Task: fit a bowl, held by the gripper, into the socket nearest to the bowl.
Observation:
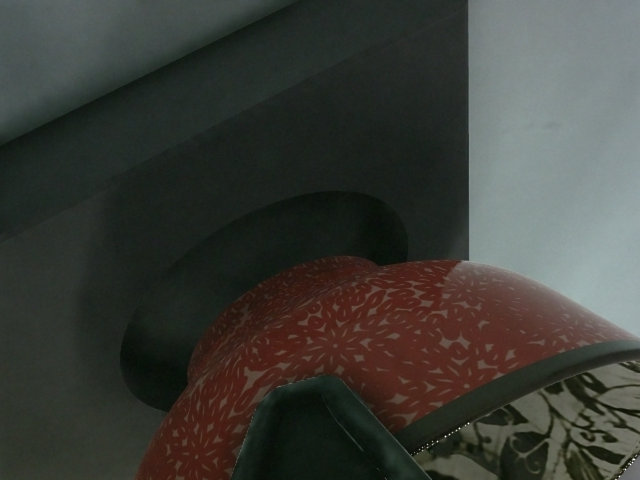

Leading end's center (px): (292, 337)
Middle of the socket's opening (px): (274, 313)
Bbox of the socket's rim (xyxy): [121, 191, 407, 413]
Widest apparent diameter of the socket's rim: 320 px
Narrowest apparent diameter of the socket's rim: 171 px
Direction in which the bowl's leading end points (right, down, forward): [-0.47, -0.66, 0.58]
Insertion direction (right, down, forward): [-0.48, -0.67, 0.57]
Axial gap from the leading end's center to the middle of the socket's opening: 5 mm
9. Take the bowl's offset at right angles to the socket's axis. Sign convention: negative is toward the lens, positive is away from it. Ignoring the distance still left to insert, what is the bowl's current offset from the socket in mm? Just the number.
4
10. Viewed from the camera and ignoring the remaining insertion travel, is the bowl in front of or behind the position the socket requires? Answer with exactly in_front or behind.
behind
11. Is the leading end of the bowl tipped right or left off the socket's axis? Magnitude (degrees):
0 degrees
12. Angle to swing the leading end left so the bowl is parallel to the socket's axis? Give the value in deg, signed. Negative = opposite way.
0
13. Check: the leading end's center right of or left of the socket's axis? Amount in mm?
Right, 1 mm
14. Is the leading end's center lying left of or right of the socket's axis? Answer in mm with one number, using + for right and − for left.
1
